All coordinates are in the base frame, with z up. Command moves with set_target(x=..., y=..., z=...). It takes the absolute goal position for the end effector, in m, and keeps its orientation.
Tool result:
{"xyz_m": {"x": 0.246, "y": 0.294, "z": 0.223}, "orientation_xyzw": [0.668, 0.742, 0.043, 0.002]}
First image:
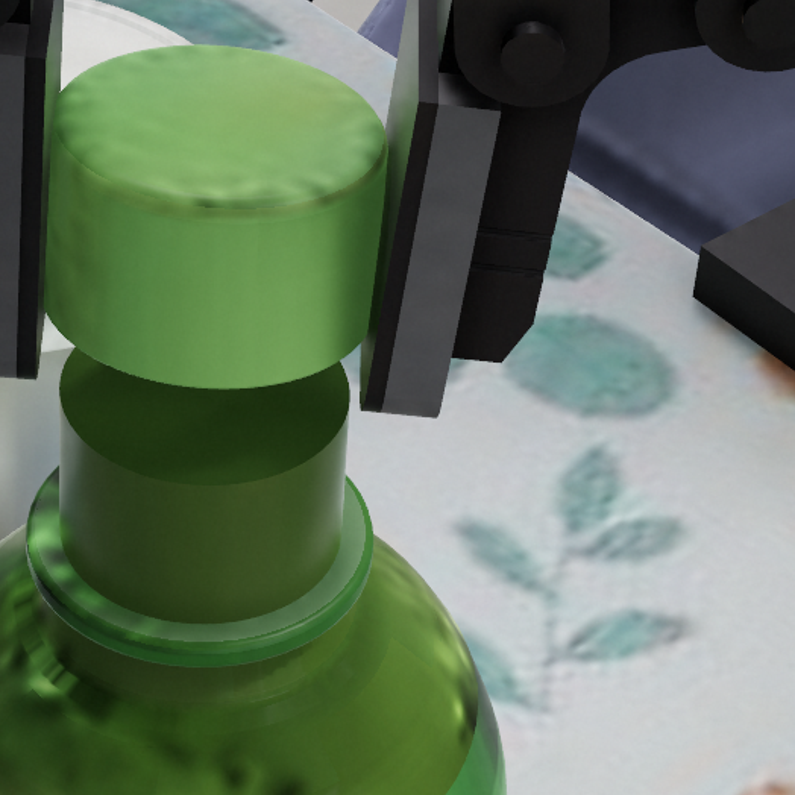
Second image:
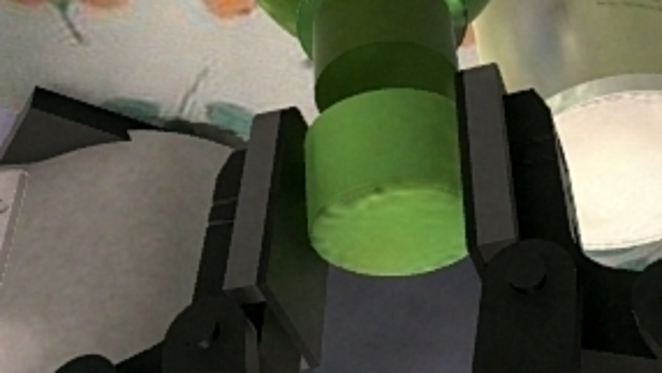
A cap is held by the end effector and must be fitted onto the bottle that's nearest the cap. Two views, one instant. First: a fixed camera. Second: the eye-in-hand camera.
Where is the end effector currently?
{"x": 0.246, "y": 0.294, "z": 0.223}

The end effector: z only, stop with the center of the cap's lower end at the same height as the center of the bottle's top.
set_target(x=0.246, y=0.294, z=0.212)
